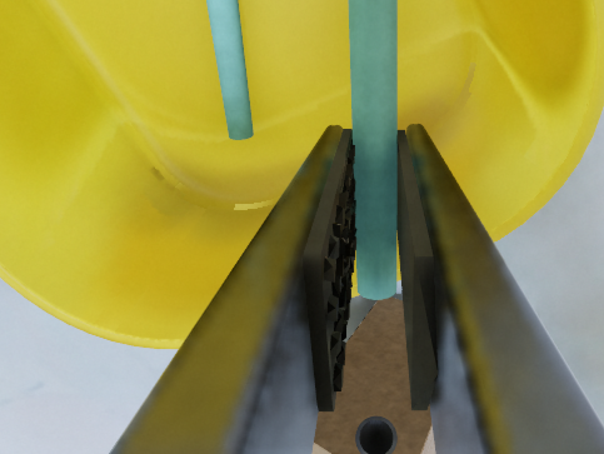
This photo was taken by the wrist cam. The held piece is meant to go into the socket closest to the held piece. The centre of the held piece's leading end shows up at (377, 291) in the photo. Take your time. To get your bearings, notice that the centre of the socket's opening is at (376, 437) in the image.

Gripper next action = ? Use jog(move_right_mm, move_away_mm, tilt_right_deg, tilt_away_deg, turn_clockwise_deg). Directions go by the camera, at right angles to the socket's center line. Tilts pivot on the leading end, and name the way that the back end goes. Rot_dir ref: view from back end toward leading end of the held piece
jog(-0.5, 8.7, 0, -15, 0)
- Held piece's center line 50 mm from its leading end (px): (373, 72)
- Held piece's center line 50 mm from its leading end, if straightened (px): (375, 73)
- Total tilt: 15.2 degrees
